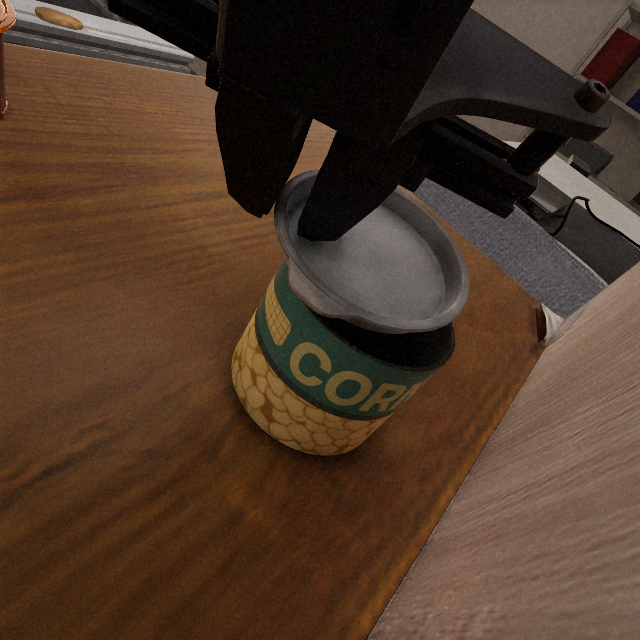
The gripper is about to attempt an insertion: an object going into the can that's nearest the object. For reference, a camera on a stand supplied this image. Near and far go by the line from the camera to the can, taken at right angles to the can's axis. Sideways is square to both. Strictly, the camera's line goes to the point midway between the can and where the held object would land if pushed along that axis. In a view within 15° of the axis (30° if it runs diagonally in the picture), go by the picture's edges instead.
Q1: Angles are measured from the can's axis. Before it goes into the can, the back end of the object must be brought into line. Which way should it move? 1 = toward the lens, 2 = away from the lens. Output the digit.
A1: 2
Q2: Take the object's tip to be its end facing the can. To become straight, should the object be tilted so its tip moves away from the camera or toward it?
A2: It should be tilted so its tip moves toward the camera.
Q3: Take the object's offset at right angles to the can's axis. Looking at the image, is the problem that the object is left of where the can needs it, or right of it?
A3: It's left of it.
